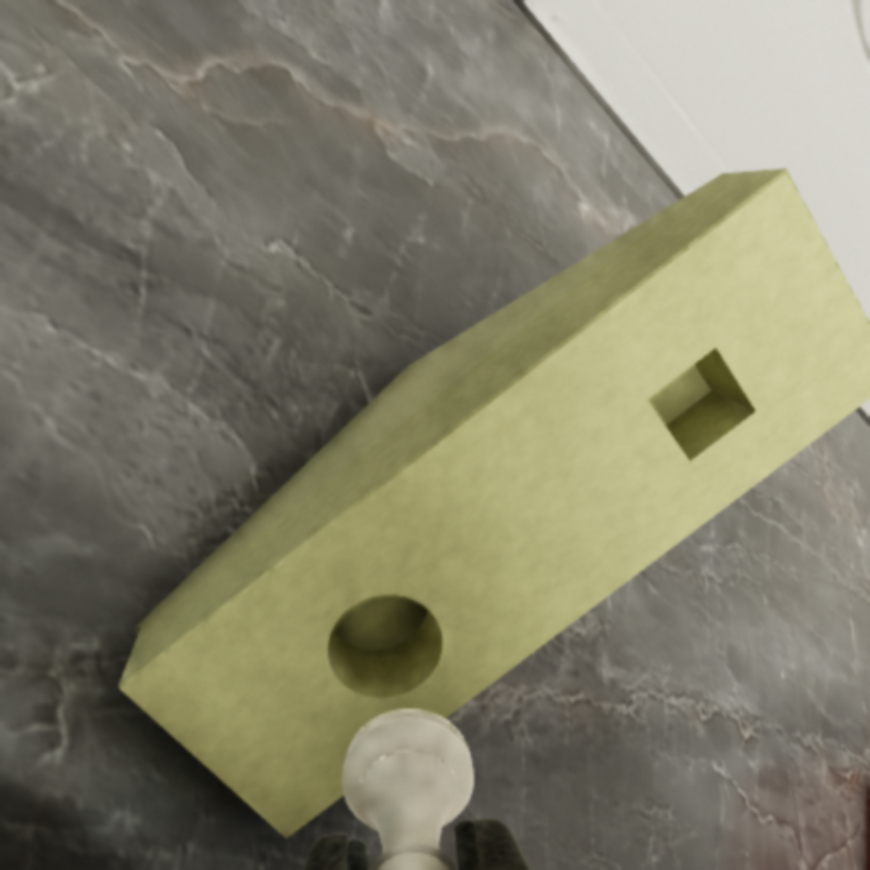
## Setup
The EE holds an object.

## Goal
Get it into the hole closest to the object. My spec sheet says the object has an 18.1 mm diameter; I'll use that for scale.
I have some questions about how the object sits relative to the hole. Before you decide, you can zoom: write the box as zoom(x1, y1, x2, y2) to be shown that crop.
zoom(110, 350, 630, 870)
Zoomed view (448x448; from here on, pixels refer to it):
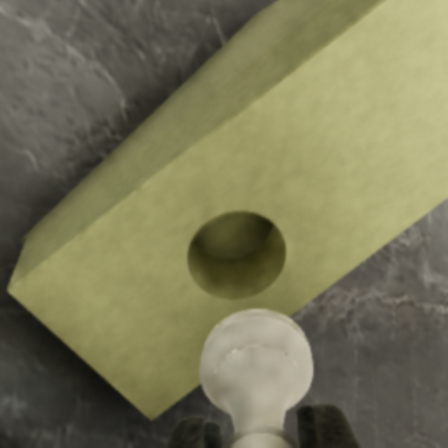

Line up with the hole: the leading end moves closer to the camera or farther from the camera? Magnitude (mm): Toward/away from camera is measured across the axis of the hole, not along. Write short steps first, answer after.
Leading end at [256, 352], hole at [237, 256]
Gap along the axis ≈ 34.0 mm
Pushed straight in, it lands at [236, 247]
Its miss has a component of 8.3 px closer to the camera
Scale that way ≈ 4.16 px/mm
Offset = 8.3 / 4.16 = 2.0 mm
Final answer: 2.0 mm farther

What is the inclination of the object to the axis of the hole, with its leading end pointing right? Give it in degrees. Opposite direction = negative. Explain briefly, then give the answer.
Leading end at [256, 352]
10 mm back along its center line: [257, 396]
If it were straight, that would be at [263, 396]
The difference has a component of 6.3 px left
At about 6.64 px/mm, that's 6.3 / 6.64 = 0.9 mm
Its rear end leans asin(0.9 / 10) = 5° that way, so its leading end points right
Final answer: 5
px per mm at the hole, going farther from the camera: 4.1
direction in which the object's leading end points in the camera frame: [-0.06, -0.28, 0.96]
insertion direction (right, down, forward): [-0.15, -0.27, 0.95]
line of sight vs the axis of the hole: 31°
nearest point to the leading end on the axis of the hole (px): [256, 363]
